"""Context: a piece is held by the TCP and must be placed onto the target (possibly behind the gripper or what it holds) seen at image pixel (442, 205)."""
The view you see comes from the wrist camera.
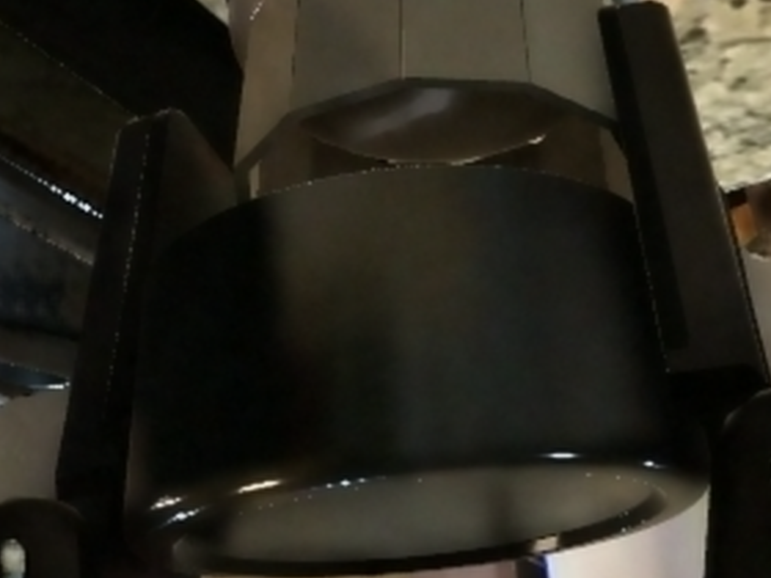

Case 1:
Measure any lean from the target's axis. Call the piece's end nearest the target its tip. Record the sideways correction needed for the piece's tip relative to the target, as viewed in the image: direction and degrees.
Right, 2.8°

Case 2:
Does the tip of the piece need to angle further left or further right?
Further right

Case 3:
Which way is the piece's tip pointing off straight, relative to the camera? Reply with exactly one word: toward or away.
toward

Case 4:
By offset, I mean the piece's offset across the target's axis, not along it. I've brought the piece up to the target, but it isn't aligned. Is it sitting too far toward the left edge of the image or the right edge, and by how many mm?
The left edge, 3.2 mm
